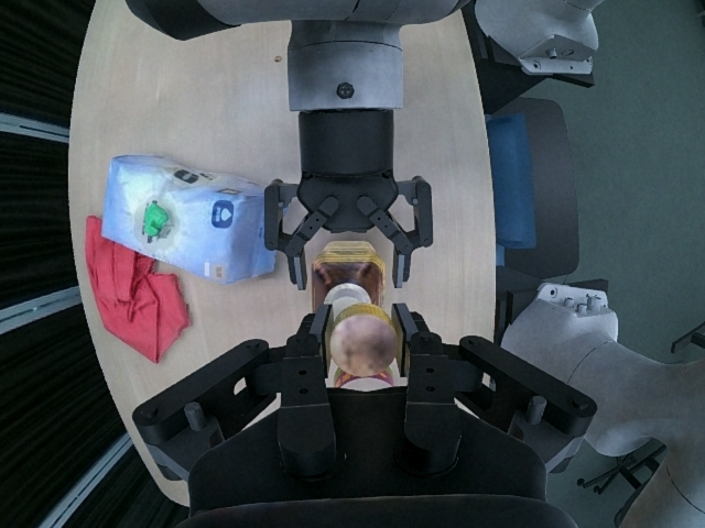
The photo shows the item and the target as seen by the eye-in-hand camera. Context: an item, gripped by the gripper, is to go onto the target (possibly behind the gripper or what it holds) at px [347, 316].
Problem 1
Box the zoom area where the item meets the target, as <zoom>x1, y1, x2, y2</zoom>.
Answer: <zoom>290, 240, 420, 370</zoom>
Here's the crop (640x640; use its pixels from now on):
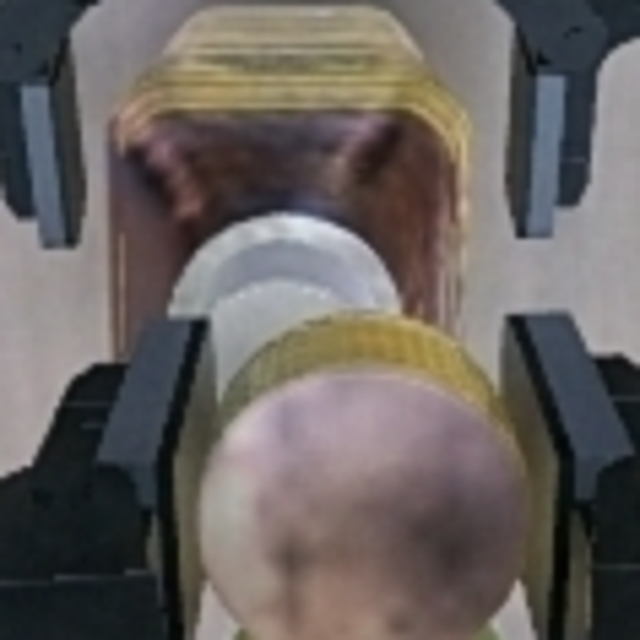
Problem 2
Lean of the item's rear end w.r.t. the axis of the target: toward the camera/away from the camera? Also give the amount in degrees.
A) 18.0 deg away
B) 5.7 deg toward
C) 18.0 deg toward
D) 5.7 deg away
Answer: B
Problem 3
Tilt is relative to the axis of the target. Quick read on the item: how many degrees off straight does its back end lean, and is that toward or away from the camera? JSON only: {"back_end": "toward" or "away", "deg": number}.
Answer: {"back_end": "toward", "deg": 5.7}
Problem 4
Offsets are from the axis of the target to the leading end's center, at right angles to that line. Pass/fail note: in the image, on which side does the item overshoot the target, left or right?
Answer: Right
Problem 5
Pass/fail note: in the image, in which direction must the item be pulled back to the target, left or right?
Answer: Left
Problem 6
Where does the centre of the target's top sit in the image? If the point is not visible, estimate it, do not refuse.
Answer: (283,379)
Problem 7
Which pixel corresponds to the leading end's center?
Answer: (360,458)
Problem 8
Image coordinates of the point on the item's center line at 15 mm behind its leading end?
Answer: (363,502)
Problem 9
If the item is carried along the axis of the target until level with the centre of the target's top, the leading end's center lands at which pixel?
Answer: (351,375)
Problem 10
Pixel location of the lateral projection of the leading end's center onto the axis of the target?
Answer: (280,463)
